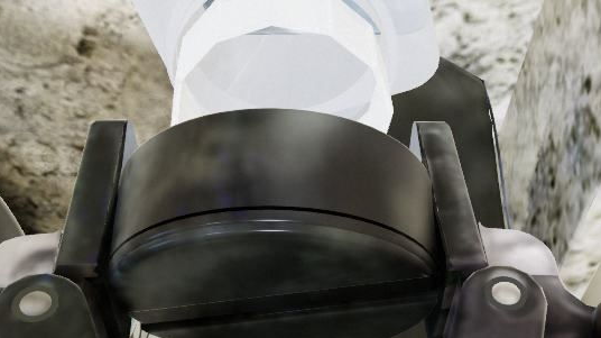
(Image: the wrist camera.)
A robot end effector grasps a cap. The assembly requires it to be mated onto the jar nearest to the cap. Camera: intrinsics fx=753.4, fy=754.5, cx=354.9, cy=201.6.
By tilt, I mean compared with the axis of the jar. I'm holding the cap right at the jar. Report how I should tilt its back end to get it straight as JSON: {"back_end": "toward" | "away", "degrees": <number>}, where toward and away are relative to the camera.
{"back_end": "toward", "degrees": 18}

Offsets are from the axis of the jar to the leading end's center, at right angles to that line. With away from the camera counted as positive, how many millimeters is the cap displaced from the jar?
-7.3 mm
